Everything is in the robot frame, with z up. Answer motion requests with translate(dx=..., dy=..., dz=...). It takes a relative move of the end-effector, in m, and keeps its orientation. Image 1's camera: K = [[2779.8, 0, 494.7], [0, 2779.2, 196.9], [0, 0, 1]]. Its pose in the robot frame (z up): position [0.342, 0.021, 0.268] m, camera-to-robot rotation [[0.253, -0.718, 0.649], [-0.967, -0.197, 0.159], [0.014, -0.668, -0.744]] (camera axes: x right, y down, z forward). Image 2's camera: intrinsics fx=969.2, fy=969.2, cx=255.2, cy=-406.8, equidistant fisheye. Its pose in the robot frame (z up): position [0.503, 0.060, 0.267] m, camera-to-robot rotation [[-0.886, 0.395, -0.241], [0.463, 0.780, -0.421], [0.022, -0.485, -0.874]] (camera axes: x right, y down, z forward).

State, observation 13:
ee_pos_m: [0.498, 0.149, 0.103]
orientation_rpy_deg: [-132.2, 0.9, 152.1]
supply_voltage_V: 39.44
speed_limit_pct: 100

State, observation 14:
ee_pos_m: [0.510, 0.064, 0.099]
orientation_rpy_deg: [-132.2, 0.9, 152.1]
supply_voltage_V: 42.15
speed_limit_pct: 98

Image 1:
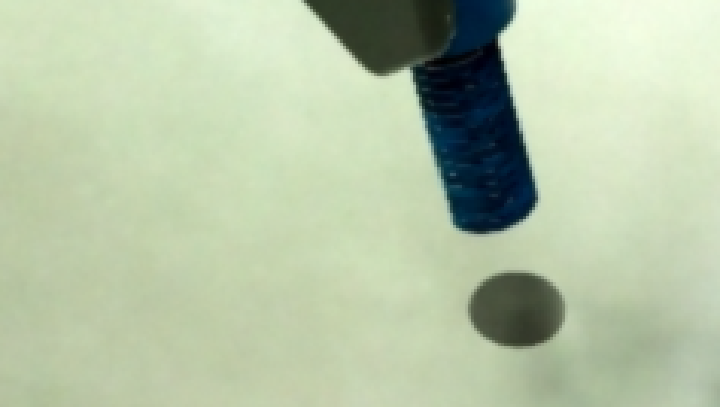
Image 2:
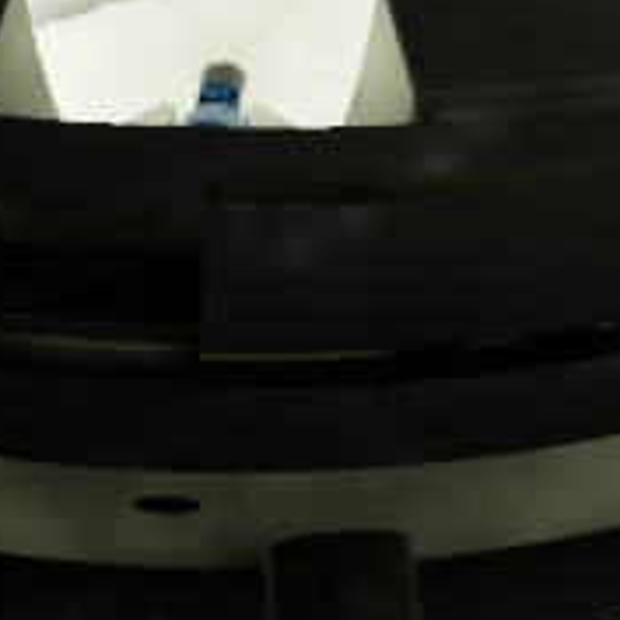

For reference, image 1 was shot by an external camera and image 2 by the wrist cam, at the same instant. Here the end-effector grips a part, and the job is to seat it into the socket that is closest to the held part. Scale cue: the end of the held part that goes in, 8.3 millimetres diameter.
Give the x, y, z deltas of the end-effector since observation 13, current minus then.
[0.012, -0.085, -0.004]
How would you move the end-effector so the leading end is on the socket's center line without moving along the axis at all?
translate(dx=-0.002, dy=-0.003, dz=0.000)
